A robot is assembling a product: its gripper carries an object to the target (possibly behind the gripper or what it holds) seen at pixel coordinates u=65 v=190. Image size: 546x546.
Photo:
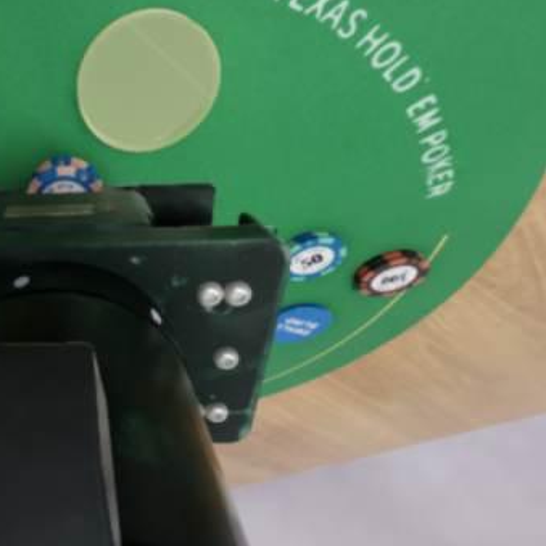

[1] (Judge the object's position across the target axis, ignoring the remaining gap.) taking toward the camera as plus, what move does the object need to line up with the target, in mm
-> -3.2 mm
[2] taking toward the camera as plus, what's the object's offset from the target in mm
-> +3.2 mm
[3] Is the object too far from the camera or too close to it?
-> Too close to the camera, by 3.2 mm.
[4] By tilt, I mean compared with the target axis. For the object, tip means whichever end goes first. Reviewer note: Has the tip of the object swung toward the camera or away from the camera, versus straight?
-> The tip has swung 7° away from the camera.
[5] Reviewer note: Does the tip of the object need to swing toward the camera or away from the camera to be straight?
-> The tip needs to swing 7° toward the camera.
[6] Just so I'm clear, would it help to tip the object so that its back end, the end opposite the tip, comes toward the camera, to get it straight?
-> No
